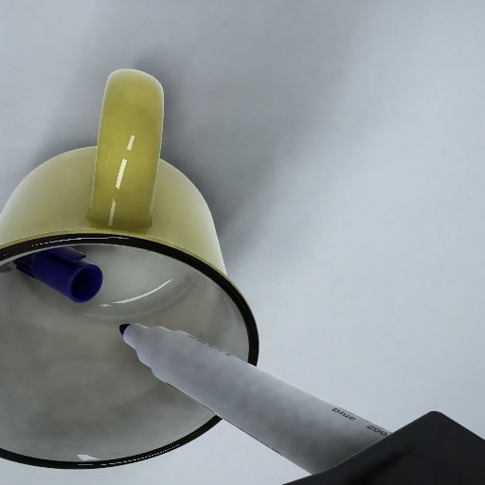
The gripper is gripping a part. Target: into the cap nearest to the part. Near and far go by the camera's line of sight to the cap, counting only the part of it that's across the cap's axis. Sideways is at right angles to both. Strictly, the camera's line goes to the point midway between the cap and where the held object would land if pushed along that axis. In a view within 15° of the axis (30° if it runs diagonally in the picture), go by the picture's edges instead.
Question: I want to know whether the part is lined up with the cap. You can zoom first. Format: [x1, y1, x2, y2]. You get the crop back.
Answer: [20, 210, 190, 380]
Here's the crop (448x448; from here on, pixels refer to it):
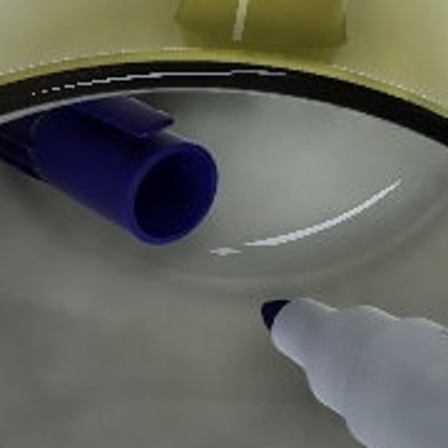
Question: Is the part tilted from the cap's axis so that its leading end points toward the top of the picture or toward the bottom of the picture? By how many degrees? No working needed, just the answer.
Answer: 1° down
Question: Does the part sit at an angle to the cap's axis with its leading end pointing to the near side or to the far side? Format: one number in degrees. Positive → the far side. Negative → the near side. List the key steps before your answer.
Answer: If it were straight, the part would be seen about 50° from end-on
It's seen about 37° from end-on
Its tail end leans 50 - 37 = 13° to the near side, so its leading end points to the far side
=> 13
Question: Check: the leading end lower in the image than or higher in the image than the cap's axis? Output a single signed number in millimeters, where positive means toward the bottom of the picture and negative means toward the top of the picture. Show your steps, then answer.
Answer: Leading end at [265, 308], cap at [174, 194]
Gap along the axis ≈ 25.6 mm
Pushed straight in, it lands at [145, 238]
Its miss has a component of 52.6 px toward the bottom of the picture
Scale that way ≈ 7.26 px/mm
Offset = 52.6 / 7.26 = 7.2 mm
=> 7.2
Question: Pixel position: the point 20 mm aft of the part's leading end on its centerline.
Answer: [354, 357]
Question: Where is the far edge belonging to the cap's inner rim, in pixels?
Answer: [203, 211]
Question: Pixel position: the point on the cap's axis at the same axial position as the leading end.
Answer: [295, 259]
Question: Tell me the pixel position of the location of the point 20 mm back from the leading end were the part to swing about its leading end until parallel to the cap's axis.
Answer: [374, 371]
